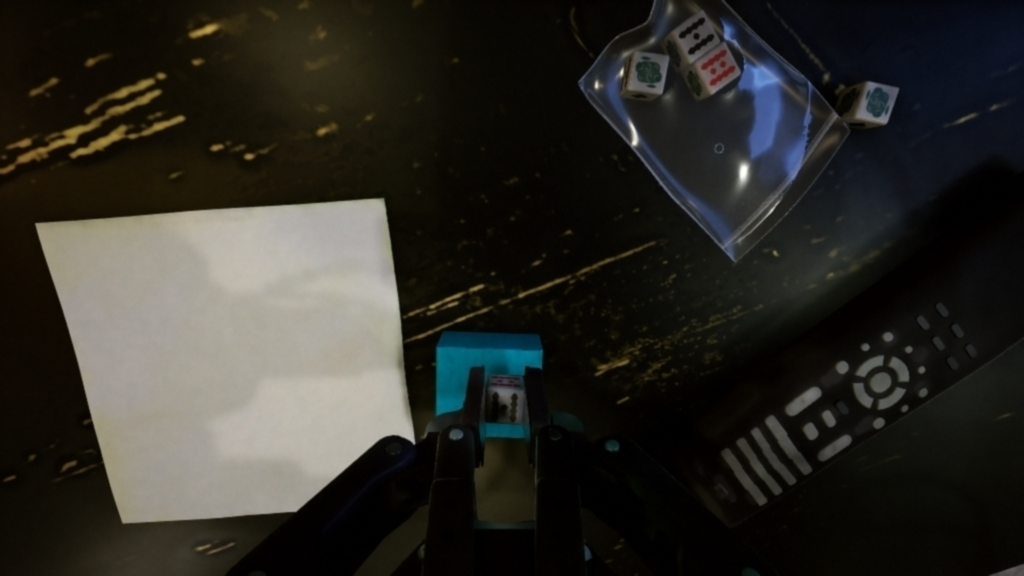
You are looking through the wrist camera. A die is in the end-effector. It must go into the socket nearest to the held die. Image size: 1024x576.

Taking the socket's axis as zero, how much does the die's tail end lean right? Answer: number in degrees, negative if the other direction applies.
-1

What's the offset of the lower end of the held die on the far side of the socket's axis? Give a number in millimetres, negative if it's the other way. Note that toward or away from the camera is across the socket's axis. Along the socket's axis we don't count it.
-6.4

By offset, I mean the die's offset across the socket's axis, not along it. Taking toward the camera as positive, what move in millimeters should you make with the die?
-6.4 mm

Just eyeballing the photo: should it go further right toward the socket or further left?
It should go further right.

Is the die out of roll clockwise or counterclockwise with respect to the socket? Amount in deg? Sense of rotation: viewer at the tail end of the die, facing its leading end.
clockwise, 2 deg
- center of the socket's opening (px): (509, 392)
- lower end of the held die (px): (504, 391)
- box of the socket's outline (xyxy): [490, 374, 529, 410]
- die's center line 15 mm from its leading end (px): (504, 406)
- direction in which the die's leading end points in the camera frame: [-0.01, -0.20, 0.98]
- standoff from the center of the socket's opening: 12.1 mm
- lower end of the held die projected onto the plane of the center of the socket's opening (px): (504, 380)
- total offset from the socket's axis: 6.9 mm
